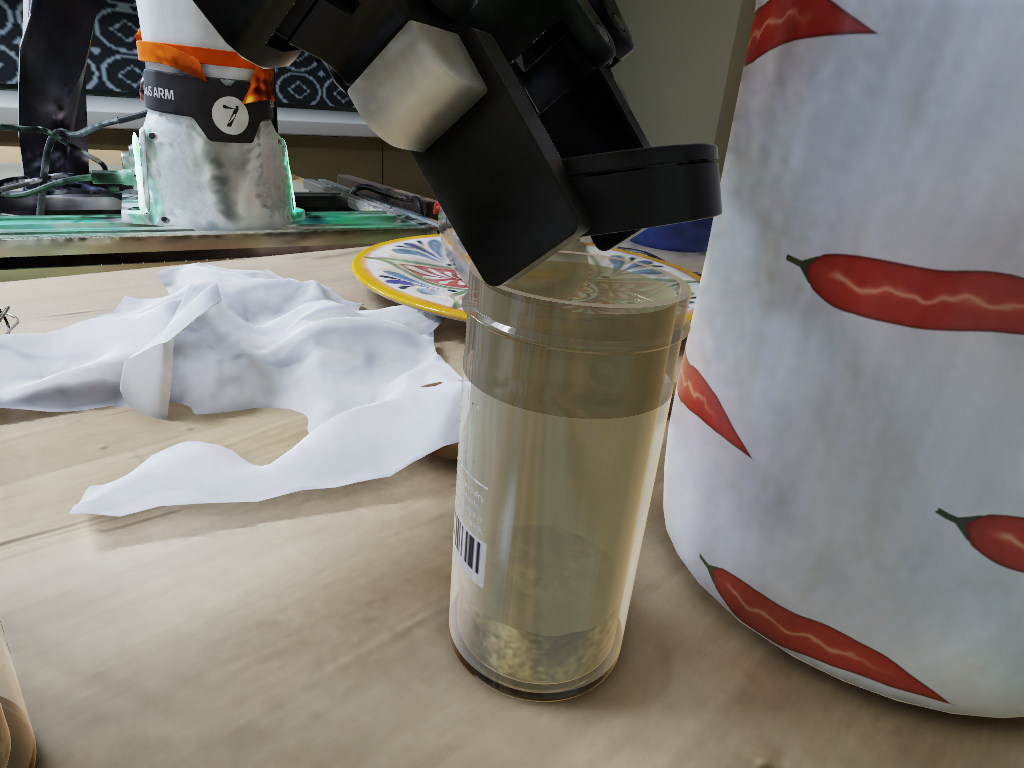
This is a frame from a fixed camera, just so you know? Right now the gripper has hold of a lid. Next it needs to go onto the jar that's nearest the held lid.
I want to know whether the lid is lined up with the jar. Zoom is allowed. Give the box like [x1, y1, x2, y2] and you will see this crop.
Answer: [340, 0, 830, 490]
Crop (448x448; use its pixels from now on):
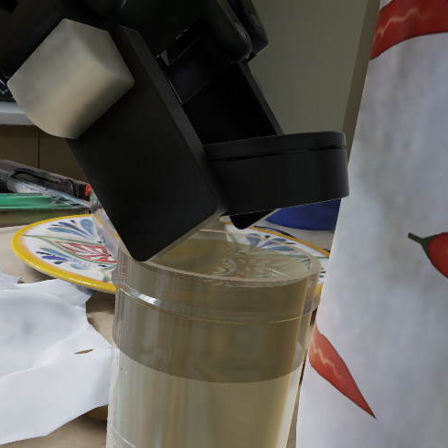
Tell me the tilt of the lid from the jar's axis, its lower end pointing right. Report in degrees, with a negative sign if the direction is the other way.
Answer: 13
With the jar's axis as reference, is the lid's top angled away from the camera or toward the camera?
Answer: Away
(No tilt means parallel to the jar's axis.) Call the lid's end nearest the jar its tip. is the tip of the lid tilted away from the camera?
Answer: no
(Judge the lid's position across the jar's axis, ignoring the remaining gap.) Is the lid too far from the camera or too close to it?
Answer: Too far from the camera, by 3.9 mm.
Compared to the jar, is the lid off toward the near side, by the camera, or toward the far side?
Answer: Toward the far side, 3.9 mm.
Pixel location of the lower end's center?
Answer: (232, 210)
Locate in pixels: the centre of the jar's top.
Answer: (218, 251)
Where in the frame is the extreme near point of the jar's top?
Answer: (214, 279)
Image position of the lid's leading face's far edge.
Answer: (234, 207)
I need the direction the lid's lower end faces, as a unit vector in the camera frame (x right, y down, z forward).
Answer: [0.13, 0.96, 0.25]
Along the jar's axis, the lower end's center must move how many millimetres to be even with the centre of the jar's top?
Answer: 8.6 mm
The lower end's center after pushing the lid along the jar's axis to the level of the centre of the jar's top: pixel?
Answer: (227, 247)
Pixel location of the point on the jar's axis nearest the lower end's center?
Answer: (223, 212)
